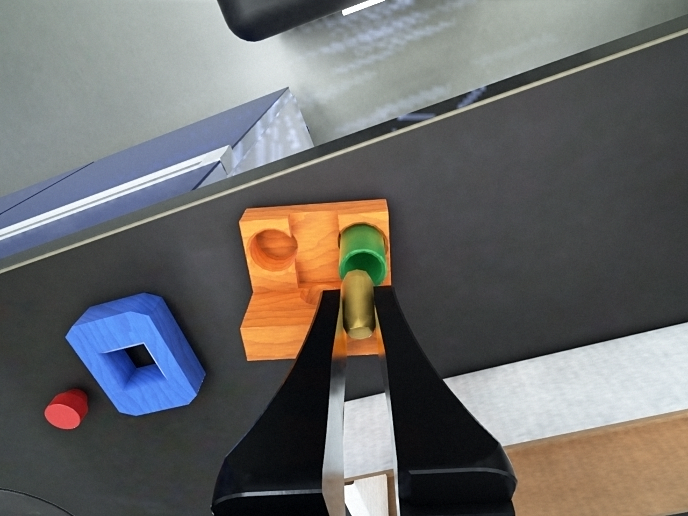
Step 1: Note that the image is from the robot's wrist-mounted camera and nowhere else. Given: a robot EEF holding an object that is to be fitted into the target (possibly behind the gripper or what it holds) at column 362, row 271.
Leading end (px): (357, 276)
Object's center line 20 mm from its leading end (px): (359, 325)
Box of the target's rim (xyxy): [342, 252, 383, 288]
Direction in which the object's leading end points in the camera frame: [-0.02, -0.79, 0.61]
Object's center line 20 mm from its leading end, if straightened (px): (357, 307)
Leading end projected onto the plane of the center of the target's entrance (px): (356, 267)
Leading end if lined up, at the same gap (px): (363, 279)
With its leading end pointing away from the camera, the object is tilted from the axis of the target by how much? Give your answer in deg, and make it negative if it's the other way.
-24
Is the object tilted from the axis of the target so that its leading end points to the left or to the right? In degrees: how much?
Left, 1°
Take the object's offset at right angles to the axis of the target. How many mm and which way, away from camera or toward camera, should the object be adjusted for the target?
2 mm away from the camera.
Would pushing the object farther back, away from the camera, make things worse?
No
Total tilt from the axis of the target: 24°
